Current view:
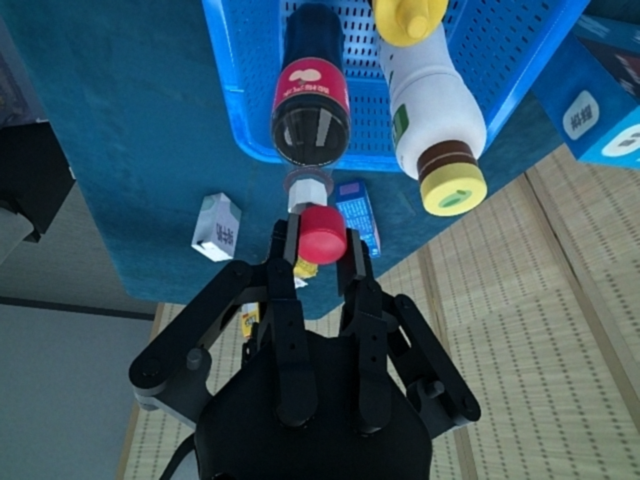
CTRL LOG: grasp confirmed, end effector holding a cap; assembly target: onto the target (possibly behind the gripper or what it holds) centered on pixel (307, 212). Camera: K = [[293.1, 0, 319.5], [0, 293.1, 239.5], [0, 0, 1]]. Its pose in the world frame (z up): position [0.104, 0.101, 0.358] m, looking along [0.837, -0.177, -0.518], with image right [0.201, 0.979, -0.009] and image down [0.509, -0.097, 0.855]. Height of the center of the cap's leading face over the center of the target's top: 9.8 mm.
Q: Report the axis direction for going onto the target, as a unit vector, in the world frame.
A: [0.00, 0.00, -1.00]

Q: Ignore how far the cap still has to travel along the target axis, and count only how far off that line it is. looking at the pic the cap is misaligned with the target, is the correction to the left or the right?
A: to the left

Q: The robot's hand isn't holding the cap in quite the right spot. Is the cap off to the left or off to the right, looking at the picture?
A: It's off to the right.

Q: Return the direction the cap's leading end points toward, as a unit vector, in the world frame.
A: [0.24, -0.06, -0.97]

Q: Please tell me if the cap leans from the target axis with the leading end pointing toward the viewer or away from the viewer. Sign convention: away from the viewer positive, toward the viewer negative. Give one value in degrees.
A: 14

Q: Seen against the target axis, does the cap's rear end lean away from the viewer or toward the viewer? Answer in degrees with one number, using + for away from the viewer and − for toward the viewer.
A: -14

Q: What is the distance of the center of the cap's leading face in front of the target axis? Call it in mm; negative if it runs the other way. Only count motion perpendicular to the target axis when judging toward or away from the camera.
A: 1

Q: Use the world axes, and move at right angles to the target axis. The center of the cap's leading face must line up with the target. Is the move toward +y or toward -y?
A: -y
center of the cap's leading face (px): [320, 224]
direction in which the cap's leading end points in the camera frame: [0.00, -0.70, 0.71]
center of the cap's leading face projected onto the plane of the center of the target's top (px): [320, 212]
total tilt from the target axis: 14 degrees
